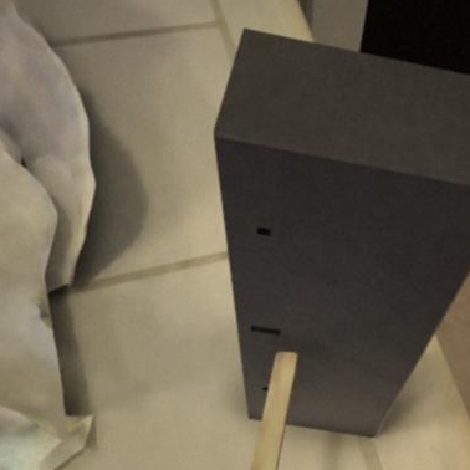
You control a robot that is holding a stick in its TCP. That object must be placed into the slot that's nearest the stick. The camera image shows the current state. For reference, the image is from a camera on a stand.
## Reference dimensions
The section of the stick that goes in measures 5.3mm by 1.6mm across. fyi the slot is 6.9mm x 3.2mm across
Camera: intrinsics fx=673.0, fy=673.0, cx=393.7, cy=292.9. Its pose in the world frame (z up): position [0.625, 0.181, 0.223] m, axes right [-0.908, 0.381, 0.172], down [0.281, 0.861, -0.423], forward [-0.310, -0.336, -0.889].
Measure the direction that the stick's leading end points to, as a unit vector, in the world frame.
[-0.49, -0.87, -0.07]

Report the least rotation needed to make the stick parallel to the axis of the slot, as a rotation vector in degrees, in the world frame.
[-3, 2, 0]

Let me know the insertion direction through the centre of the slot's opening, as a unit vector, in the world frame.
[-0.49, -0.87, 0.00]

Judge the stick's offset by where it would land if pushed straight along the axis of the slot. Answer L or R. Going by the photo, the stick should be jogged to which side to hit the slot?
L

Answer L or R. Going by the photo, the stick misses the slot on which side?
R

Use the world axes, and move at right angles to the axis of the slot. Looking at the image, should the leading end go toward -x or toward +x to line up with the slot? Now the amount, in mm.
+x, 4.9 mm

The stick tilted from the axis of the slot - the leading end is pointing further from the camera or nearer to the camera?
further

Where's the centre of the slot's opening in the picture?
(265, 330)

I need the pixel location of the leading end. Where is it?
(287, 353)

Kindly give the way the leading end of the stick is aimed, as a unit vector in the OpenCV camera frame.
[0.10, -0.86, 0.51]

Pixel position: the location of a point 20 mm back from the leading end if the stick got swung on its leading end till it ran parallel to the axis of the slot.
(270, 440)

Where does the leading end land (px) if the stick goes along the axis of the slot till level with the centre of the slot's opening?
(290, 337)
